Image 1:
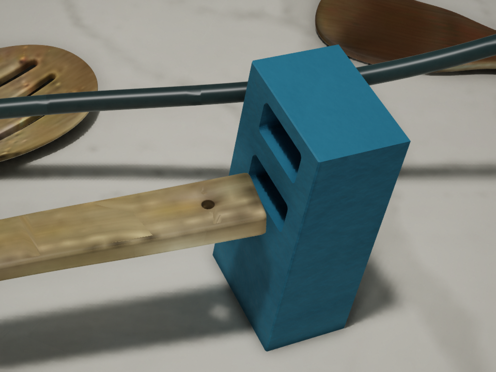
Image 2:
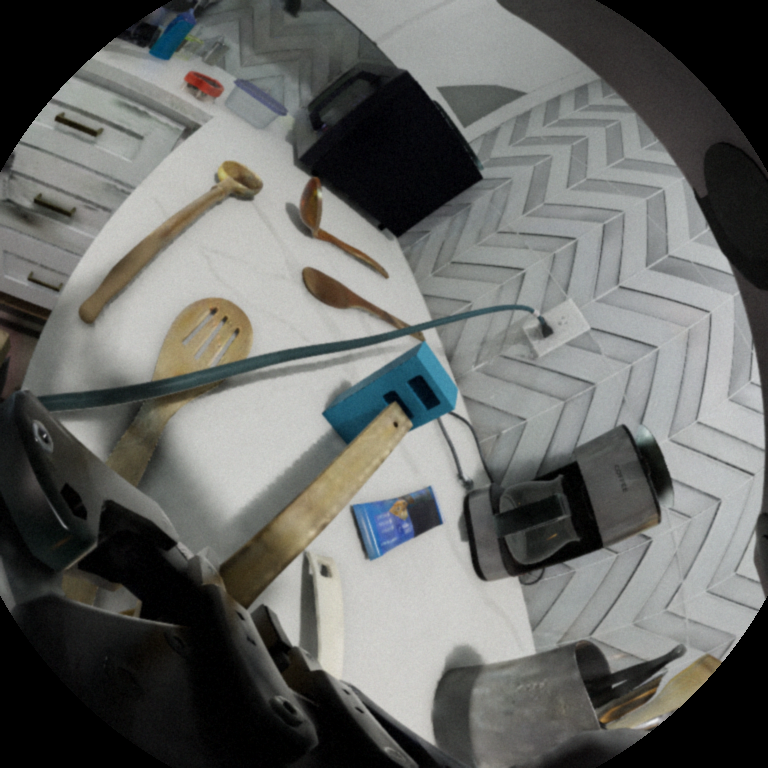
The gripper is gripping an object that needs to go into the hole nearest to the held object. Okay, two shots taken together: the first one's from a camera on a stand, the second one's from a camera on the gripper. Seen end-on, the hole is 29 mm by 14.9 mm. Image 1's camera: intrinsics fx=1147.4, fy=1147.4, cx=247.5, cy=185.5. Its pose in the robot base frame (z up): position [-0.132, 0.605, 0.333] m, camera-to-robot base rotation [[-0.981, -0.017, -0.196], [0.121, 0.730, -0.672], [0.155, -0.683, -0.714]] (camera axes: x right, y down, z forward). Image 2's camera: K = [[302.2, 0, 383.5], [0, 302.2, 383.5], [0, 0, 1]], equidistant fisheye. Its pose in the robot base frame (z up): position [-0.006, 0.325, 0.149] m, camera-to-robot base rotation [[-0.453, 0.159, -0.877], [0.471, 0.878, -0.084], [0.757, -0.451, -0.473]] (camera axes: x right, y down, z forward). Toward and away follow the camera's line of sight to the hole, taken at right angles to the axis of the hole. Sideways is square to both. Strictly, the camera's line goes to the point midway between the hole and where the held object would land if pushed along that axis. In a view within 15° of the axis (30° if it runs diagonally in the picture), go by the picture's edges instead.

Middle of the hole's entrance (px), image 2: (397, 407)
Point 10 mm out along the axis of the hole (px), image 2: (394, 413)
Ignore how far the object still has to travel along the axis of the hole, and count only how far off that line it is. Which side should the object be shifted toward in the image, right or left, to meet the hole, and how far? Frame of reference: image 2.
Left, 5.2 mm
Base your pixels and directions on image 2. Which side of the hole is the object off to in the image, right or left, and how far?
Right, 5.2 mm
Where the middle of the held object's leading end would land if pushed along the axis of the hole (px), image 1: (274, 198)
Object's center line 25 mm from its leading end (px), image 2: (386, 430)
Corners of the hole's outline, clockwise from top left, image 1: (253, 151), (288, 207), (281, 234), (247, 179)
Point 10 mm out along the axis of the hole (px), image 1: (242, 198)
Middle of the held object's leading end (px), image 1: (258, 202)
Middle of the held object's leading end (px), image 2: (400, 414)
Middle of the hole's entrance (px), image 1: (267, 192)
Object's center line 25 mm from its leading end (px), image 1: (191, 216)
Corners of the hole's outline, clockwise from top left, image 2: (379, 397), (393, 389), (414, 417), (400, 424)
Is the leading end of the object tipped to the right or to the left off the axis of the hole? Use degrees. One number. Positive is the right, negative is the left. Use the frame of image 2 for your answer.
11
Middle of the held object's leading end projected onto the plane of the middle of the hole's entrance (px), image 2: (402, 410)
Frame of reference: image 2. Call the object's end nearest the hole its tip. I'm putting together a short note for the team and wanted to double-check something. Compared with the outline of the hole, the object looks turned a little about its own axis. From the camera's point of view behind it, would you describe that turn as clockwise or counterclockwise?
Counterclockwise
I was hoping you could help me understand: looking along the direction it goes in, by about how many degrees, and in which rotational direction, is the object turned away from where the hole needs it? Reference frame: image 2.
5° counterclockwise
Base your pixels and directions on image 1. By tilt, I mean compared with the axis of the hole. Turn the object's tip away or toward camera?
away
